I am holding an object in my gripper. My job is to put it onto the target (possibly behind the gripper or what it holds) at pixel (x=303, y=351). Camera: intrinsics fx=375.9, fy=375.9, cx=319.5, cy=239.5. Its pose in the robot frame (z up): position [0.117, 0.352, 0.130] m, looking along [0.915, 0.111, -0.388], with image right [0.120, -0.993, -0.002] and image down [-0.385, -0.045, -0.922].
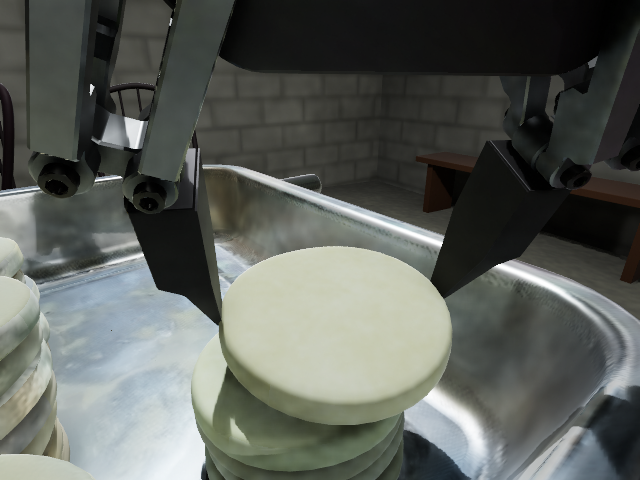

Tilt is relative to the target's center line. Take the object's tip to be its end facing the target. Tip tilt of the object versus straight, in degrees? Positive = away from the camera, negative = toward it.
+10°
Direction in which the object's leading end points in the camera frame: [-0.05, 0.84, 0.54]
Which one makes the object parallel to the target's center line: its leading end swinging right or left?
Right
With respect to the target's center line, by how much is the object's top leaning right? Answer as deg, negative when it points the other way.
3
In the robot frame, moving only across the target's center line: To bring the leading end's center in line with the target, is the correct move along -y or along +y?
+y
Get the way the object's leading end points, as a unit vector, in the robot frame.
[0.16, 0.07, -0.98]
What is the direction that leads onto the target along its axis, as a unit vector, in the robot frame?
[0.00, 0.00, -1.00]
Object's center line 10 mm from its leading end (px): x=336, y=300
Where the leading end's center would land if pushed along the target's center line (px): x=333, y=348
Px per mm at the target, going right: 2.8
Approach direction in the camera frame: [0.00, 0.92, 0.39]
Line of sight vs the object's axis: 45°
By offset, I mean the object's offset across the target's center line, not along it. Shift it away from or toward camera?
Toward
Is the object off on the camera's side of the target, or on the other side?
the other side
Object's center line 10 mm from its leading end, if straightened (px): x=334, y=296
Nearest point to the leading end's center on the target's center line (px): x=302, y=324
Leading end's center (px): x=334, y=321
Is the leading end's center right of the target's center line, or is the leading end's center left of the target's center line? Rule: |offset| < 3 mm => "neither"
Right
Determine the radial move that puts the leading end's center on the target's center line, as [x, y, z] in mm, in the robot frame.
[-2.9, 10.5, 0.0]
